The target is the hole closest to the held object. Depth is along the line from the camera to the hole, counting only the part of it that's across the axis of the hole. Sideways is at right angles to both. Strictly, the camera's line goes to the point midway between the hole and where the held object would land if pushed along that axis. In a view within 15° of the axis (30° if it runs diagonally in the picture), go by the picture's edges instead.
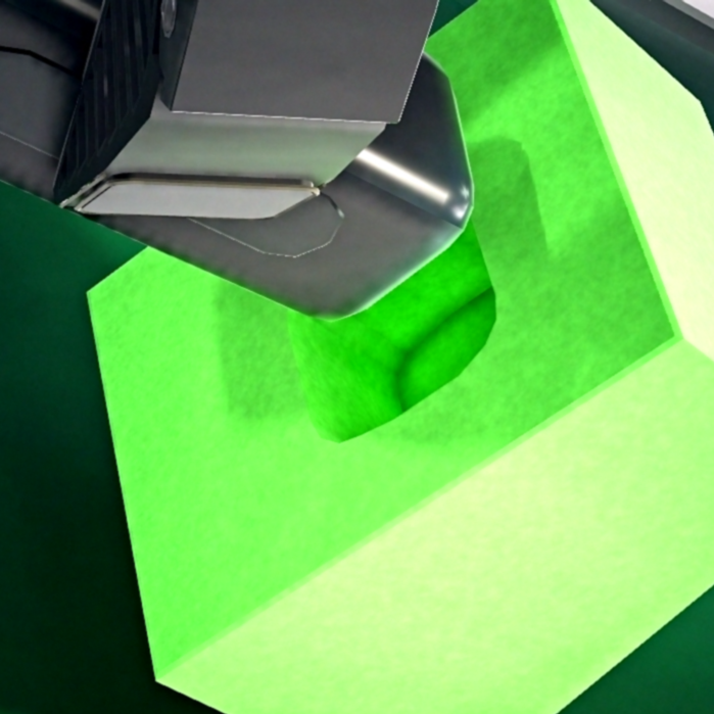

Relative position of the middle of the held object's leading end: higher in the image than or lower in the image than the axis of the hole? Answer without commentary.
higher
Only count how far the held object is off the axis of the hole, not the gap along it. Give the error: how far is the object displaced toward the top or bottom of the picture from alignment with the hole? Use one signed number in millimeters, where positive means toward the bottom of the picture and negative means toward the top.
-13.4 mm
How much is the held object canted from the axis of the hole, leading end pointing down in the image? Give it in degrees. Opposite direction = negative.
-7.8
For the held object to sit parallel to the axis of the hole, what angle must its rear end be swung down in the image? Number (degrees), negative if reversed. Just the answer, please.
-7.8
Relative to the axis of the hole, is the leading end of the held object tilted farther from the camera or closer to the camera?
closer
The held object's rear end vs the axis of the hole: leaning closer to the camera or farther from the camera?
farther
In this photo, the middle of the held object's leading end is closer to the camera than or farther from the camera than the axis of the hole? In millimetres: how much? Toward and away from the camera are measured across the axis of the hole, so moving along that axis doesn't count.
closer, 7.2 mm
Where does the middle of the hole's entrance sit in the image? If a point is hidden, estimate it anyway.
(387, 311)
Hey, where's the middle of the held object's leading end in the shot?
(398, 201)
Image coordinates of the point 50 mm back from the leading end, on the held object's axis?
(108, 56)
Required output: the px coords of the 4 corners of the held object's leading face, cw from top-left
(316, 177), (455, 65), (489, 226), (342, 336)
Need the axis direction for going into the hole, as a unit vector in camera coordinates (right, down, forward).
[0.61, 0.39, 0.68]
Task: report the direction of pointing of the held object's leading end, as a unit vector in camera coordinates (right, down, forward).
[0.72, 0.31, 0.62]
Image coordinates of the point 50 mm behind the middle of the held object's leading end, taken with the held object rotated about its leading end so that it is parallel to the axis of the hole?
(149, 16)
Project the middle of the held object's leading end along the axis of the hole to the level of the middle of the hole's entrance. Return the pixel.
(470, 254)
